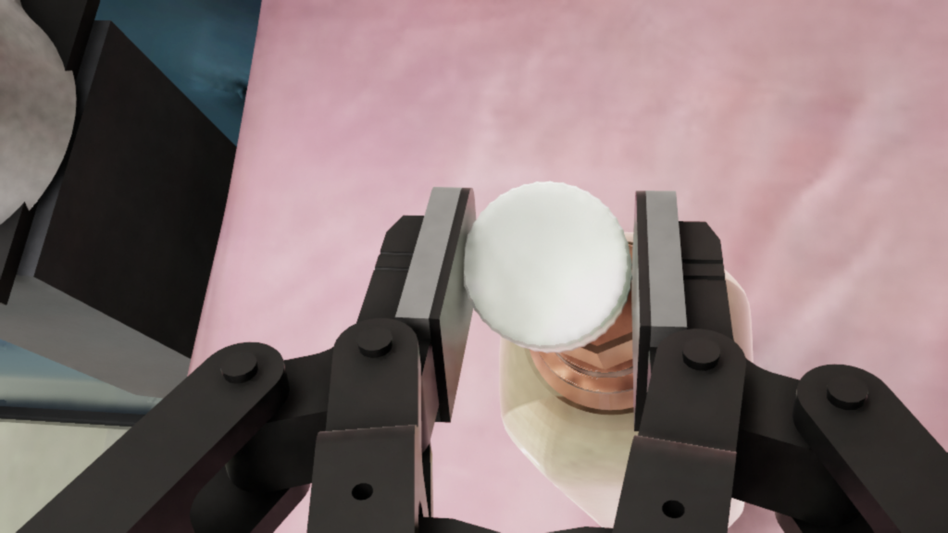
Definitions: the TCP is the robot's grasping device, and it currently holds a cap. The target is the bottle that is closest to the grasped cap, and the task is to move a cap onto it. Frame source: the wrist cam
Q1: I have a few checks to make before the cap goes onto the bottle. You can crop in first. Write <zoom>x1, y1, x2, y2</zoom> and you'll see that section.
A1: <zoom>390, 90, 710, 410</zoom>
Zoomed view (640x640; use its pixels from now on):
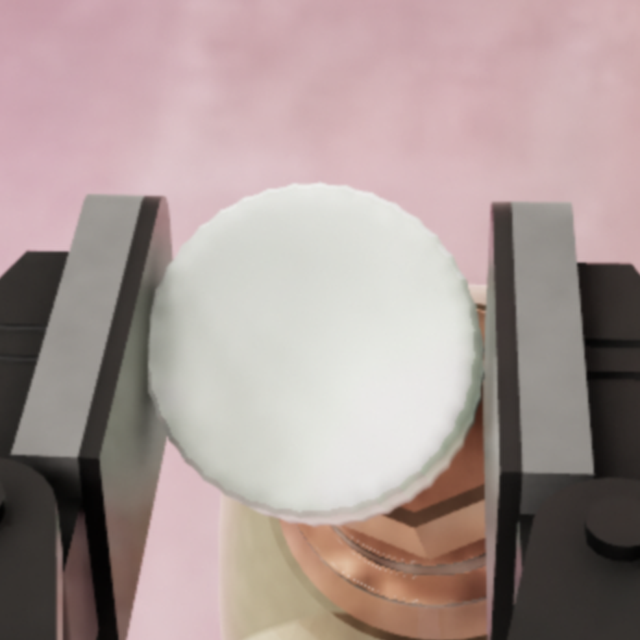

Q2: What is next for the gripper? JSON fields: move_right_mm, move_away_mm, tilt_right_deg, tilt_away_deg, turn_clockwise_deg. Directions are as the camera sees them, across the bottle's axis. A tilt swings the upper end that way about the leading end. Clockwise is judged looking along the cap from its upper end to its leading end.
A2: {"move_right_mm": 6.4, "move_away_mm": -2.9, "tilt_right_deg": 1, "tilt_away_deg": 14, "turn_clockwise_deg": 0}
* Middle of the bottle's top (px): (415, 405)
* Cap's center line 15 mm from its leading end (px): (310, 348)
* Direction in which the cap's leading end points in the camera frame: [0.15, 0.11, 0.98]
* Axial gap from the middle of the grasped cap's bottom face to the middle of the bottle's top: 11 mm
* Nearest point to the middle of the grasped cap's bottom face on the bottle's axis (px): (401, 367)
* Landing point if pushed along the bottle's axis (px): (341, 404)
